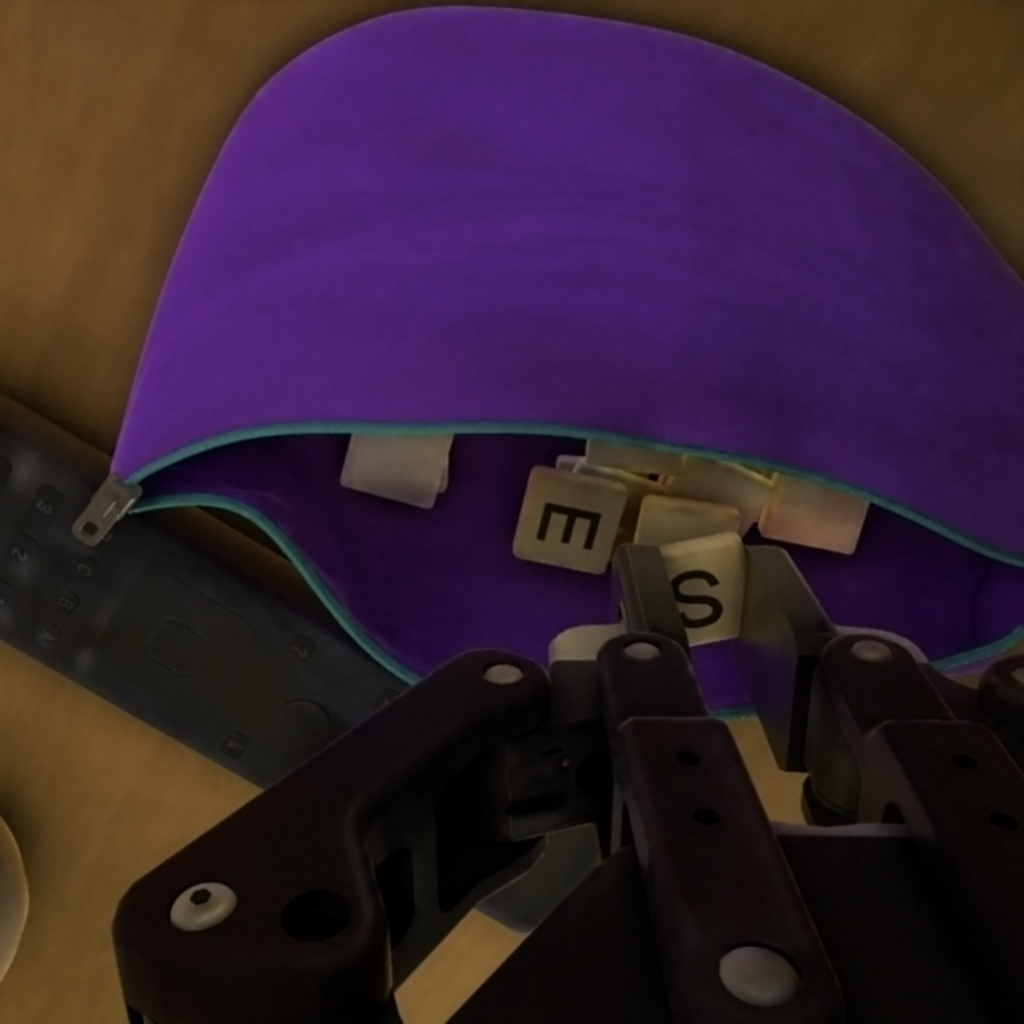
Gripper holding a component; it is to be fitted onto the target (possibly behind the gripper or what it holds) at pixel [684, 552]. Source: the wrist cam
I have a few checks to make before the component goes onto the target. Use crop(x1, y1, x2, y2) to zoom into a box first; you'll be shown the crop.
crop(470, 420, 760, 710)
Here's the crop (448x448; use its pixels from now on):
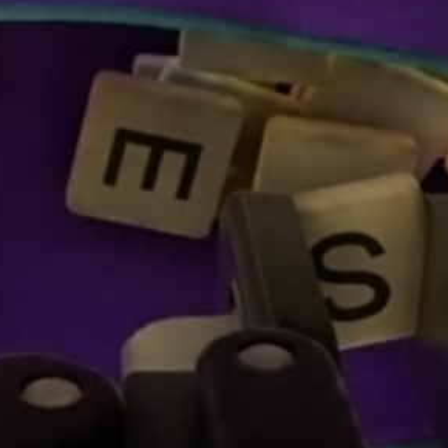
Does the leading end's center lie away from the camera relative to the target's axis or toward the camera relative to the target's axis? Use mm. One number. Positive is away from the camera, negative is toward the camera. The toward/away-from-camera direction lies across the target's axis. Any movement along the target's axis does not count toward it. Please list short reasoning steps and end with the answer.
Leading end at [343, 257], target at [330, 205]
Gap along the axis ≈ 18.5 mm
Pushed straight on, it lands at [322, 183]
Its miss has a component of 22.8 px toward the camera
Scale that way ≈ 7.03 px/mm
Offset = 22.8 / 7.03 = 3.2 mm
Answer: -3.2
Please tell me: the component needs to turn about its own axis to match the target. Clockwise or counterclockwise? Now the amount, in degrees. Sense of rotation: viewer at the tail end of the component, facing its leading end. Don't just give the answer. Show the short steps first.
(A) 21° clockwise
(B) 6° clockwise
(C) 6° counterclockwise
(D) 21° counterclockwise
Across its leading end, its midline runs from [261, 273] to [425, 241]
Matched to the target, that would run from [261, 247] to [424, 267]
So it's rolled about 21° counterclockwise
Answer: A
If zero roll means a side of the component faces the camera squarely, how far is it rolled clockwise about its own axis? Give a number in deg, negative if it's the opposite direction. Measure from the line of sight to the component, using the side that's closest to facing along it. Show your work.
Across its leading end, its midline runs from [261, 273] to [425, 241]
Square to the camera, that would run from [264, 281] to [423, 233]
So it's rolled about 7° clockwise
Answer: 7
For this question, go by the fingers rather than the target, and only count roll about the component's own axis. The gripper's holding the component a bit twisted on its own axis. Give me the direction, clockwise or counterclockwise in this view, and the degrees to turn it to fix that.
Clockwise, 14°
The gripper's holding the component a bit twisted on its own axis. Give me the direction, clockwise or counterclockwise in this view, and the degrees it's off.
Counterclockwise, 14°
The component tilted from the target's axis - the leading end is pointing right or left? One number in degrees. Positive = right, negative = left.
-1
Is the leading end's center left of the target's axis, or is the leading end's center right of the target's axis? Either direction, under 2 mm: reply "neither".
neither
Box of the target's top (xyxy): [242, 127, 422, 279]
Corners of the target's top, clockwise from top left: [270, 127], [422, 147], [387, 279], [242, 260]
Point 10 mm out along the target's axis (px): [341, 243]
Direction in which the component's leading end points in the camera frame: [0.01, -0.40, 0.91]
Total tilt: 2°
